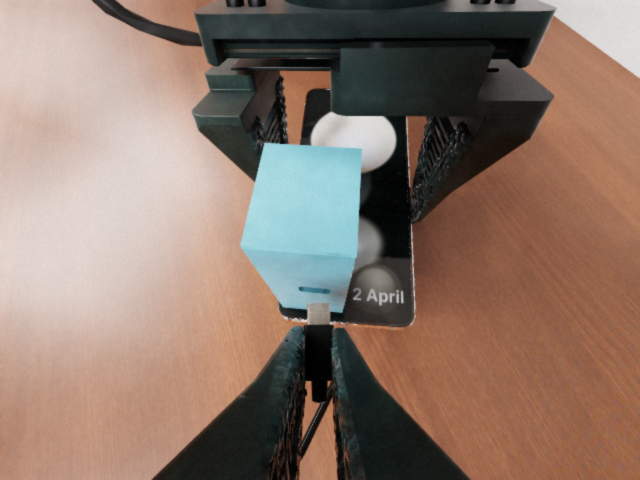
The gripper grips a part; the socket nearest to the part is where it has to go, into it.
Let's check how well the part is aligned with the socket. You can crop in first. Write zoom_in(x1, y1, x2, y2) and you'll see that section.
zoom_in(200, 240, 390, 430)
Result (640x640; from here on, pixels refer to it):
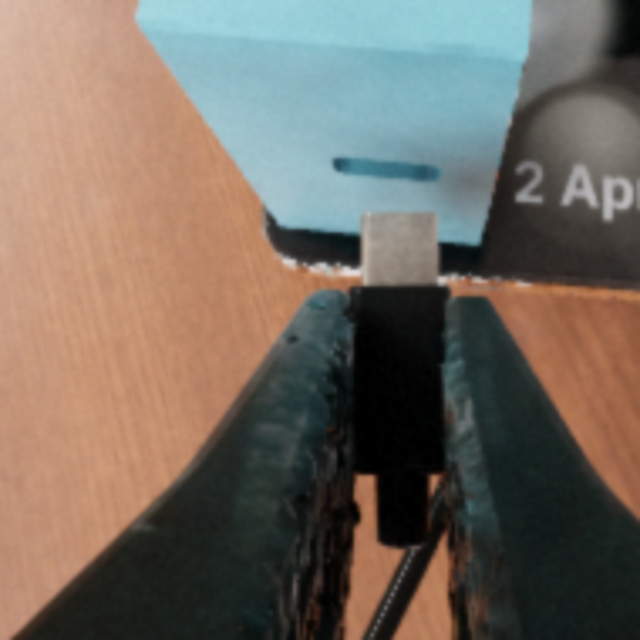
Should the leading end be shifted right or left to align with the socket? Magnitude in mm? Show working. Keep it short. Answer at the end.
Leading end at (399, 212), socket at (386, 169)
Gap along the axis ≈ 5.9 mm
Pushed straight in, it lands at (404, 159)
Its miss has a component of 16.9 px right
Scale that way ≈ 8.88 px/mm
Offset = 16.9 / 8.88 = 1.9 mm
So: Left, 1.9 mm
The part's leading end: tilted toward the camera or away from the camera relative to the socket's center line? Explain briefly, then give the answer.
If it were straight, the part would be seen about 78° from end-on
It's seen about 85° from end-on
Its back end leans 85 - 78 = 7° away from the camera, so its leading end points toward the camera
So: Toward
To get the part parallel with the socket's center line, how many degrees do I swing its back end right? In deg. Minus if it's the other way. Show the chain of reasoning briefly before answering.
Leading end at (399, 212)
30 mm back along its center line: (402, 526)
If it were straight, that would be at (367, 530)
The difference has a component of 36.2 px right
At about 10.42 px/mm, that's 36.2 / 10.42 = 3.5 mm
Its back end leans asin(3.5 / 30) = 7° that way, so its leading end points left
So: -7
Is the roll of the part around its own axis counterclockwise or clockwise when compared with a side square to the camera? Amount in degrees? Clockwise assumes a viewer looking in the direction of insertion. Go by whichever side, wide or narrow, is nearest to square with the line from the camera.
Counterclockwise, 3°
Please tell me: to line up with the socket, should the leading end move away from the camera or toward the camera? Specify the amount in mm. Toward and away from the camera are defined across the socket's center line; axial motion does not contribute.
Away, 5.4 mm
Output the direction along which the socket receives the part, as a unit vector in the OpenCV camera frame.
[0.10, -0.90, 0.42]
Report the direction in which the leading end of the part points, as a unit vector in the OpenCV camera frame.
[-0.01, -0.95, 0.31]
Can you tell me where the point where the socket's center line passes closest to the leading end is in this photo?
(380, 221)
